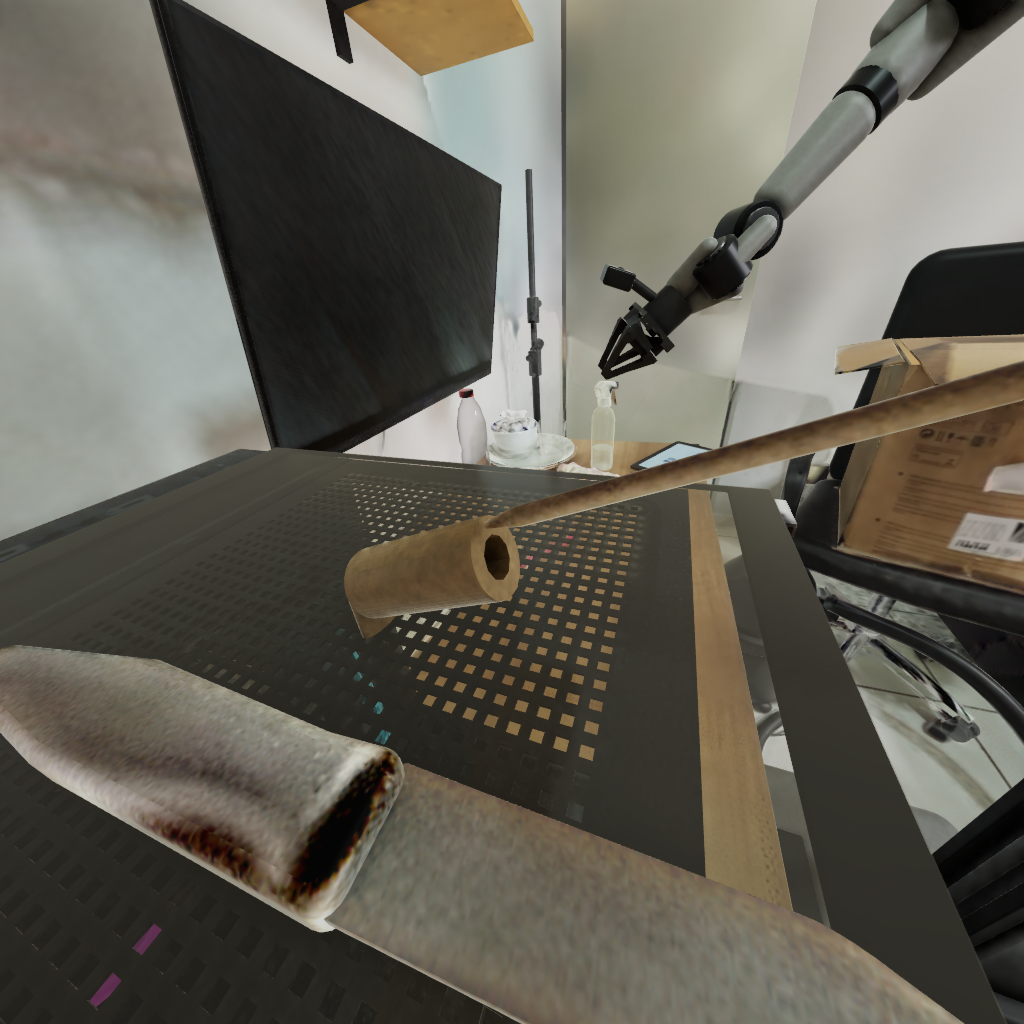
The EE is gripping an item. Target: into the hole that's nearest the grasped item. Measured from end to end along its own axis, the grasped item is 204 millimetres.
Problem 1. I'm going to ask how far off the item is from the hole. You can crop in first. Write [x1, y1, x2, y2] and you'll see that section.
[400, 410, 610, 620]
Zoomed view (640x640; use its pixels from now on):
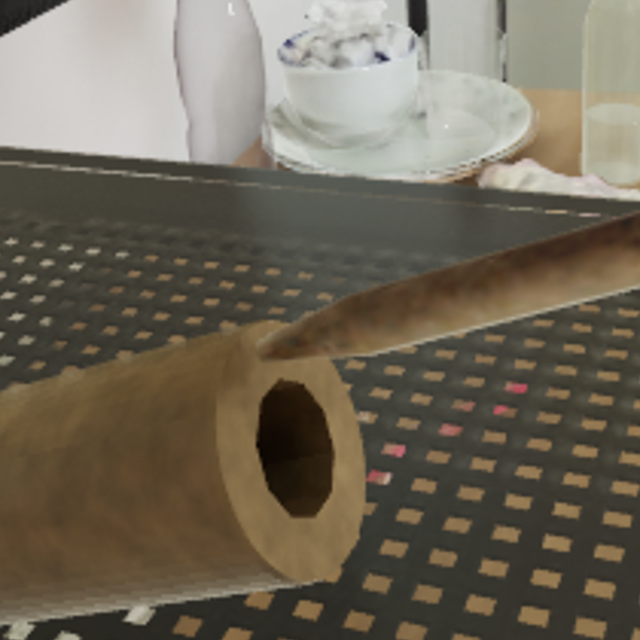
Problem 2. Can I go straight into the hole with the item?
Not yet. Shift the item 7.1 mm down in the image and 4.1 mm farther from the camera. Then guide it straight in.
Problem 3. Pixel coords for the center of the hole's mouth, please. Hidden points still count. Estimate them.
(297, 447)
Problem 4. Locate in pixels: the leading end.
(262, 351)
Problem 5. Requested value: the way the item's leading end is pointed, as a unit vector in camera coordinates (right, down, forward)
[-0.84, 0.23, 0.50]
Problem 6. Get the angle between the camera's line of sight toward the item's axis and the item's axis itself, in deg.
56 deg
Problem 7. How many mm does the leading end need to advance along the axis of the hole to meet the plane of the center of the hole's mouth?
1.7 mm
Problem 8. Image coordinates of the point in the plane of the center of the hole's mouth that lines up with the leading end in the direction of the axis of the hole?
(242, 356)
